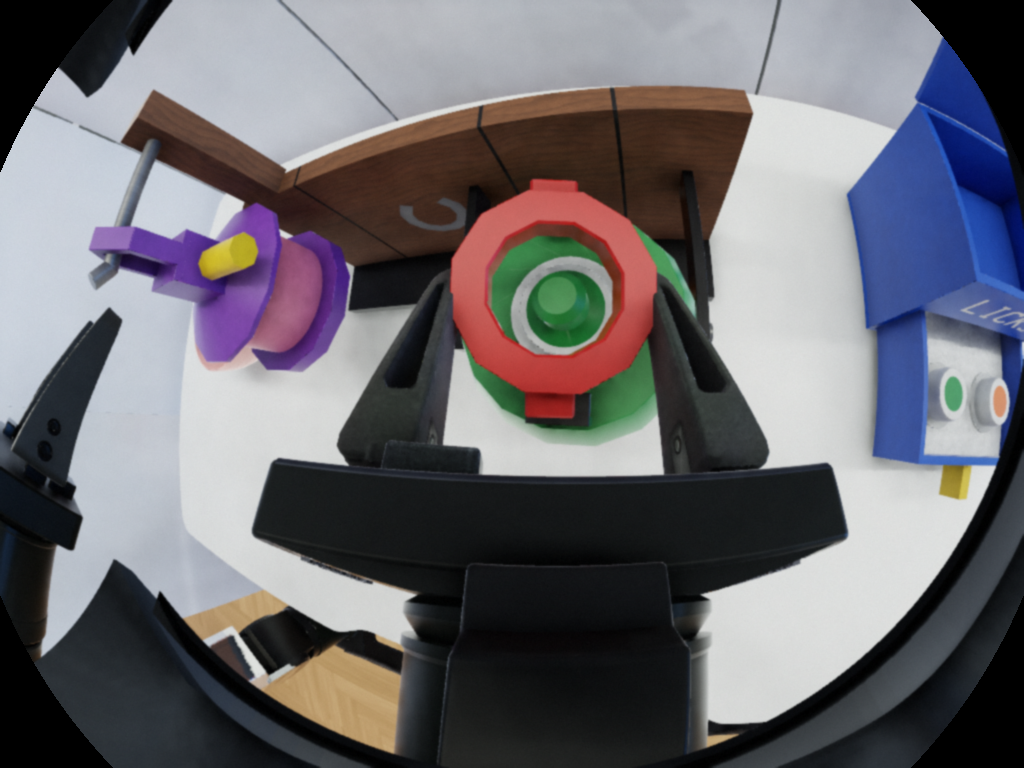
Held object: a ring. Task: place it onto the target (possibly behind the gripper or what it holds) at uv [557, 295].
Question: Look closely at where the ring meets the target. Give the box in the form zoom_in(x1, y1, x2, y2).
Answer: zoom_in(400, 130, 780, 510)
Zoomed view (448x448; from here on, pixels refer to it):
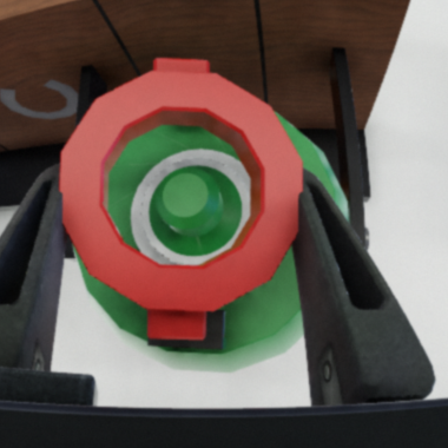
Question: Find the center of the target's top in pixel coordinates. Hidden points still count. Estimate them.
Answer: [185, 194]
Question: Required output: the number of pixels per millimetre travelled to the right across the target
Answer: 3.3
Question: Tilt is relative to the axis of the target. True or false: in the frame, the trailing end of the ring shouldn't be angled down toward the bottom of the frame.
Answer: True
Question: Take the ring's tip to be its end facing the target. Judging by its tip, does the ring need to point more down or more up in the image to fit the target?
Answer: down
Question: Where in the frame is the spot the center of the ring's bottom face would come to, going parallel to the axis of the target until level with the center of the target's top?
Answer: [186, 204]
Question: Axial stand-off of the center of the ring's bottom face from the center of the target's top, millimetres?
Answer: 10.3 mm
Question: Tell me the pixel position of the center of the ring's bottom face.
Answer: [179, 194]
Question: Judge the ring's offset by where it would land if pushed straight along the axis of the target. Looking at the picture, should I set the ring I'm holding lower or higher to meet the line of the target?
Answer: higher
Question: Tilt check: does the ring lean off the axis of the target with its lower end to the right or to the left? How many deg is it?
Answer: Left, 15°
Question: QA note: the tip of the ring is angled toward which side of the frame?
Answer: Left
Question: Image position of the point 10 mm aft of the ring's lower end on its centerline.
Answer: [182, 187]
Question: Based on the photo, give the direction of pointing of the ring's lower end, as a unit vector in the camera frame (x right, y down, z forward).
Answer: [0.04, -0.08, 1.00]
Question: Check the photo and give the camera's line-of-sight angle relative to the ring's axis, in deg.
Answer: 10°
